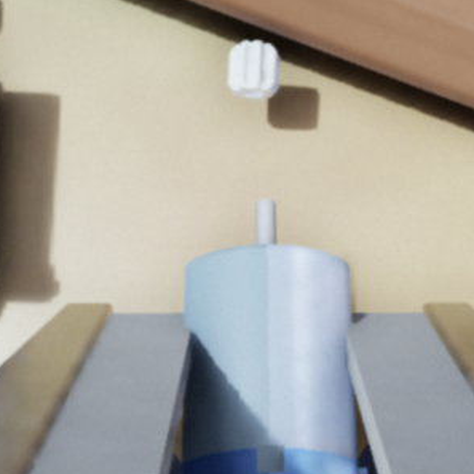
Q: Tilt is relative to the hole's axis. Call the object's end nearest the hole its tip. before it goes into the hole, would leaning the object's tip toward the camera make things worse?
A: no
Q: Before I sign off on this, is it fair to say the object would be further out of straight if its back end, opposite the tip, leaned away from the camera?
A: No
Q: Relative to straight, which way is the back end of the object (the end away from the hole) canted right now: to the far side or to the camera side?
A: Camera side
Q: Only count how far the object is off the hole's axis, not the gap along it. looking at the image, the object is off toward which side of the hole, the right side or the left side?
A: the right side
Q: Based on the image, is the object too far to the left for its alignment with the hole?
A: No
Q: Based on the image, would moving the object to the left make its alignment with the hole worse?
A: No
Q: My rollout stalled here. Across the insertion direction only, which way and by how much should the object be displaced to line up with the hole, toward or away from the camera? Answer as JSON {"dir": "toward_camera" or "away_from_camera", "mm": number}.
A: {"dir": "away_from_camera", "mm": 9}
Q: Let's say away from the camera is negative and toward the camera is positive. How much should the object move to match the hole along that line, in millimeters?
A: -9 mm
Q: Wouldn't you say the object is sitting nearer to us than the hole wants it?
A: Yes
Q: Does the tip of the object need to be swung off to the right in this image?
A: Yes.
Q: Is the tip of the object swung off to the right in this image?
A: No.
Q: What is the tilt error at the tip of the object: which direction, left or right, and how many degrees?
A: Left, 3.2°
